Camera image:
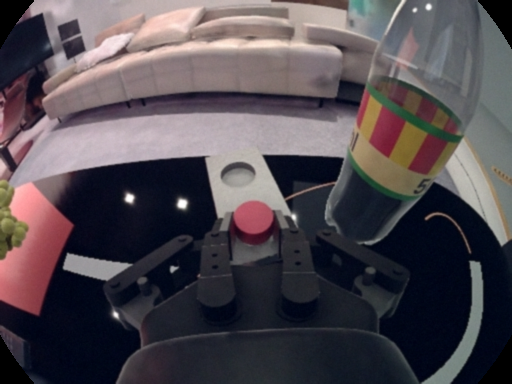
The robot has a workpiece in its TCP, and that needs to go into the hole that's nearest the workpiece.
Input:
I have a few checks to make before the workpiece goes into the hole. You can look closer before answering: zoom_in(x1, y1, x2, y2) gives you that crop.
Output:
zoom_in(200, 170, 310, 280)
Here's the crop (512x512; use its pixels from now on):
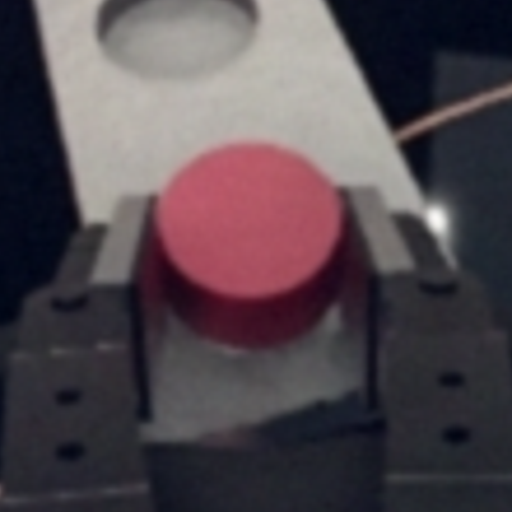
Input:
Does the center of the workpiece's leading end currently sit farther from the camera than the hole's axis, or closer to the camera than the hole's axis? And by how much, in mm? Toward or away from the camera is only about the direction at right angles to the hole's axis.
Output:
5.9 mm closer
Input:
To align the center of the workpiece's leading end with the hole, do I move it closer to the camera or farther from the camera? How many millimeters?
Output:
5.9 mm farther
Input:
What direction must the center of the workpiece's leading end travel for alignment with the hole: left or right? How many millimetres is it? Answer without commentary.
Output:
2.4 mm right
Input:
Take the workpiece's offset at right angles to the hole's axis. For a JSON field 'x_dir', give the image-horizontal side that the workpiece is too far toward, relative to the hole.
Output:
left
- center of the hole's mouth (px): (265, 266)
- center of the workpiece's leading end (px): (251, 265)
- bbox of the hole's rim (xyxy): [164, 182, 366, 358]
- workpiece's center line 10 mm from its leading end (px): (250, 235)
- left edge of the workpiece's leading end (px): (159, 269)
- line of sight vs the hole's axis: 29°
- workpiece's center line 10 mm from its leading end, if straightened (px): (249, 234)
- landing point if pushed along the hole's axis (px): (253, 295)
